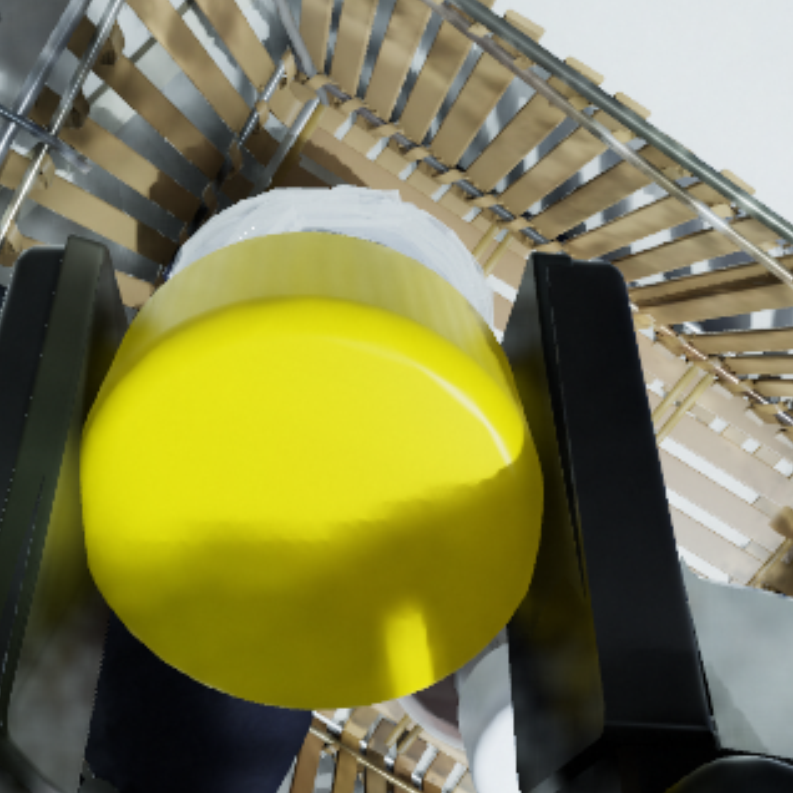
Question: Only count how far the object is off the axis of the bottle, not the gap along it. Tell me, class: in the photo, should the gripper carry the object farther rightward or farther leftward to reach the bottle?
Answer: It should carry it farther rightward.
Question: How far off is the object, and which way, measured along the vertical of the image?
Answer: 6.3 mm toward the bottom
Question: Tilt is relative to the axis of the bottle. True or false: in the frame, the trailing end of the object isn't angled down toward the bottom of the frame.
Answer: False
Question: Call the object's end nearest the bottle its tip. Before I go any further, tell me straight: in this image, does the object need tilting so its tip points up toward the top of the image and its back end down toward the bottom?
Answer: No
